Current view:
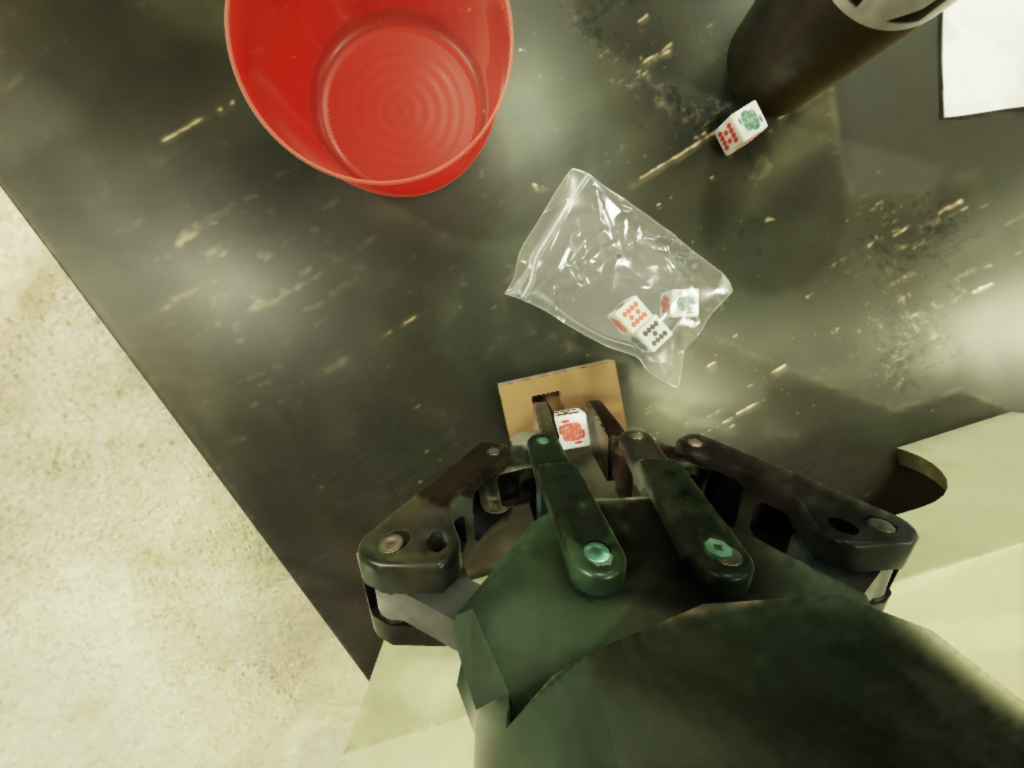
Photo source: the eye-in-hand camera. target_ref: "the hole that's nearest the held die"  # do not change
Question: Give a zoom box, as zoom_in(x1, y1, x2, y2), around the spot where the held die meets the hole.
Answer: zoom_in(510, 370, 610, 470)
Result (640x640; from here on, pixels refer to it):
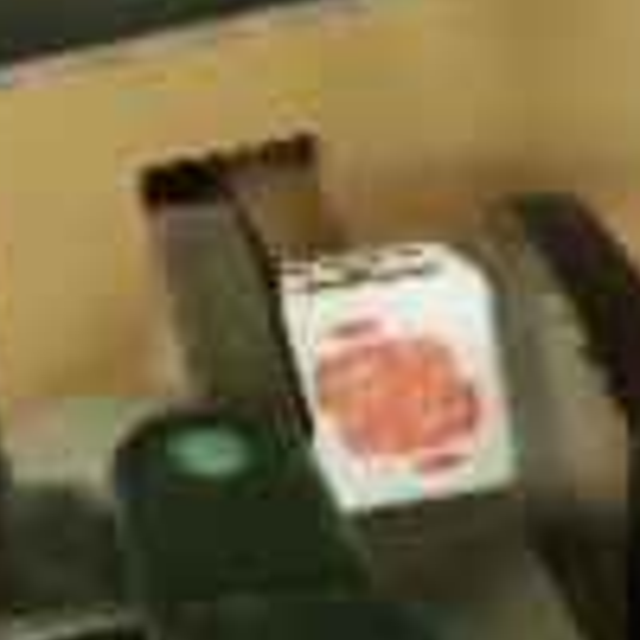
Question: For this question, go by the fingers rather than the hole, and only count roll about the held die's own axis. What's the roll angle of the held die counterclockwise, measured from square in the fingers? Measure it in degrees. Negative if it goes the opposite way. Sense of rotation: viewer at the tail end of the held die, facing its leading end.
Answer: 8
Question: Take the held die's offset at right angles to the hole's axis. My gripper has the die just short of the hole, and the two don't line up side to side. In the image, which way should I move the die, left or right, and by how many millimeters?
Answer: Left, 4.6 mm
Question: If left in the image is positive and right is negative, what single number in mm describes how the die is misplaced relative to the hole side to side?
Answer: -4.6 mm
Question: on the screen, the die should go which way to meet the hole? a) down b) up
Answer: b
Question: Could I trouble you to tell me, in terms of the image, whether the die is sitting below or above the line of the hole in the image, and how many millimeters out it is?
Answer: Below, 4.0 mm
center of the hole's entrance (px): (250, 244)
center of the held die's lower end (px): (358, 353)
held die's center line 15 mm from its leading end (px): (397, 394)
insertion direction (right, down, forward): [-0.04, -0.11, 0.99]
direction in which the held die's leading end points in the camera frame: [-0.04, -0.08, 1.00]
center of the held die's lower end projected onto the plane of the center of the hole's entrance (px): (301, 287)
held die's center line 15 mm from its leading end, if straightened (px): (398, 399)
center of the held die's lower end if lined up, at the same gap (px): (300, 304)
